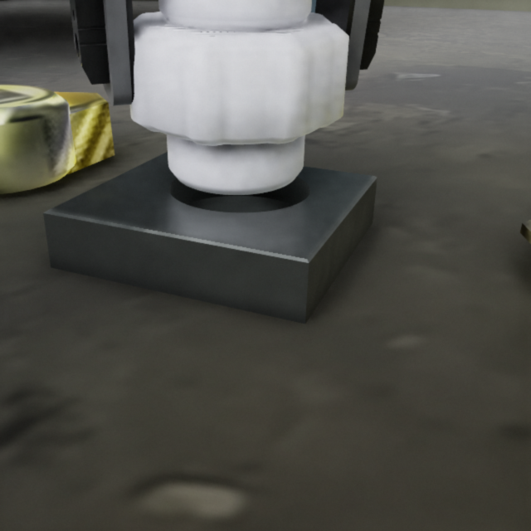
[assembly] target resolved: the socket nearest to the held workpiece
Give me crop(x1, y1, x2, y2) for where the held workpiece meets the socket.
crop(70, 0, 370, 300)
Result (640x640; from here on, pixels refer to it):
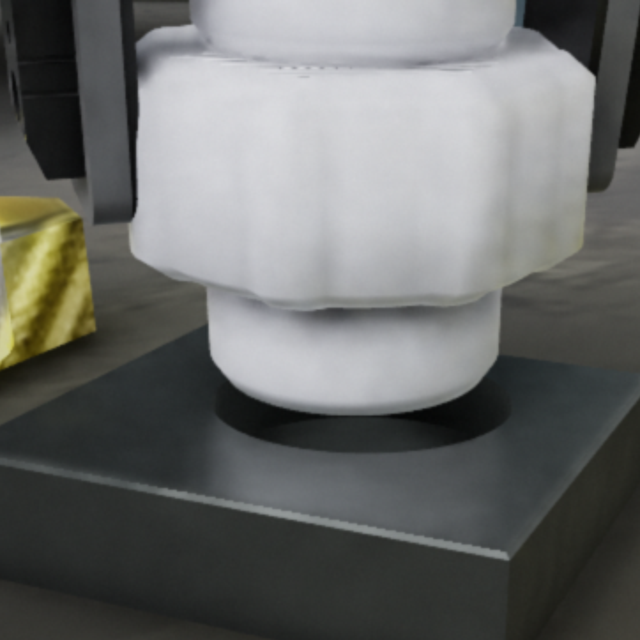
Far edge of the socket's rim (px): (363, 354)
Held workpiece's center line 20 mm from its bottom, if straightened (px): (355, 231)
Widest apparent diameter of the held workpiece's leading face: 272 px
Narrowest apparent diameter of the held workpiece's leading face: 99 px
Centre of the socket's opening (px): (363, 399)
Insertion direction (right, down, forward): [-0.02, 0.90, 0.43]
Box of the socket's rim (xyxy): [211, 354, 512, 453]
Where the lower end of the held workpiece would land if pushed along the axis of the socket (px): (354, 390)
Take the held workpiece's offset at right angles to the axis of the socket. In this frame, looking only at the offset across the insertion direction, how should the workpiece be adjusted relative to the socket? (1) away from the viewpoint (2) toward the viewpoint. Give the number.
2
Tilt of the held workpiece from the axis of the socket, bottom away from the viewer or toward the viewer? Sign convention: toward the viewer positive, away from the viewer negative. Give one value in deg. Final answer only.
-4
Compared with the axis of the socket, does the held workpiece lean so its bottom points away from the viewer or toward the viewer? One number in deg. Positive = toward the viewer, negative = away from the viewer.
-4
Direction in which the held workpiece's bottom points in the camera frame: [-0.02, 0.87, 0.49]
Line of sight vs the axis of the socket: 71°
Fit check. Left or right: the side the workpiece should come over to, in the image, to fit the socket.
Right
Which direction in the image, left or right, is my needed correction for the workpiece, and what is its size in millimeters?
Right, 1 mm
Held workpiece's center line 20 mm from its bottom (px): (354, 233)
